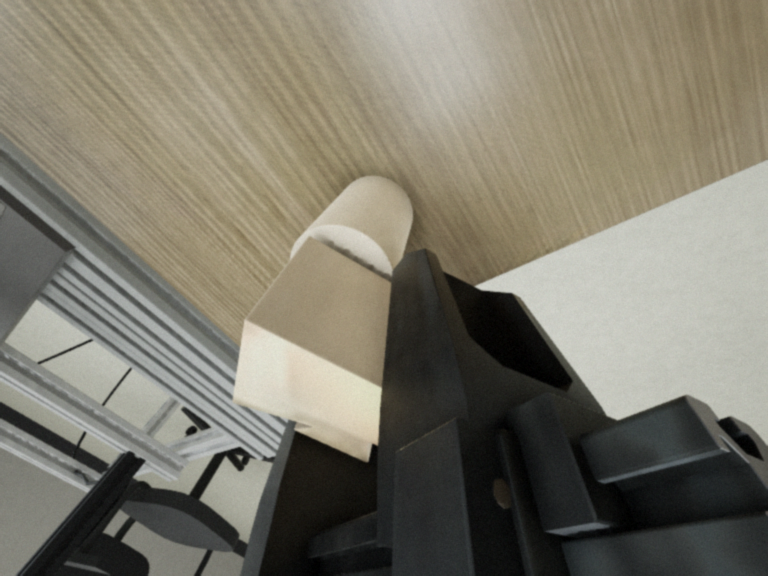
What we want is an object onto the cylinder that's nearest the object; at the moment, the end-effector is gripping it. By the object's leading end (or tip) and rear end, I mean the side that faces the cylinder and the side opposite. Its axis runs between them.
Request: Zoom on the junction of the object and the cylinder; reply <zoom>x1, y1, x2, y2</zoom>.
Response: <zoom>180, 120, 560, 500</zoom>
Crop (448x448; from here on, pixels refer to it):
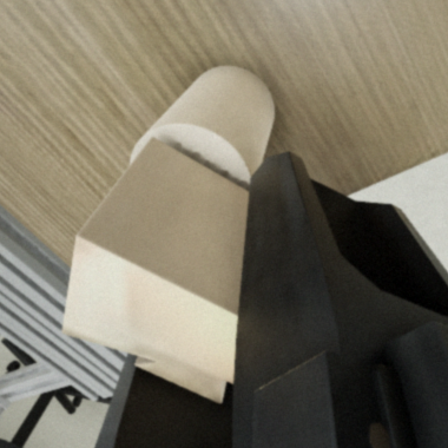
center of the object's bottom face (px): [258, 237]
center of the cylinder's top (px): [189, 183]
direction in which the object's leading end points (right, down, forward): [0.18, -0.61, 0.77]
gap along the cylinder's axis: 1.8 mm
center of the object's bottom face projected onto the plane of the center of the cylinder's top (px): [259, 232]
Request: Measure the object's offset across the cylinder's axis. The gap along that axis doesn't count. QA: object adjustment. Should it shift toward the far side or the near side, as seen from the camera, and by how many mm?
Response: Near side, 6.3 mm
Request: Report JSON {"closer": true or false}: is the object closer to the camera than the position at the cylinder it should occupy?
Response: {"closer": false}
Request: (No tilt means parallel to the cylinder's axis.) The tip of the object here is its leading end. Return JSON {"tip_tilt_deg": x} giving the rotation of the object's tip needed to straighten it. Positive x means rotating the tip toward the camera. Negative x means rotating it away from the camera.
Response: {"tip_tilt_deg": -4}
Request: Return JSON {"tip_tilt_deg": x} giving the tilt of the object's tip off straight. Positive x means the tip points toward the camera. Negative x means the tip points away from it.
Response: {"tip_tilt_deg": 4}
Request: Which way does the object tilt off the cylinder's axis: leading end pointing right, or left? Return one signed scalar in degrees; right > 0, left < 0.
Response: -1
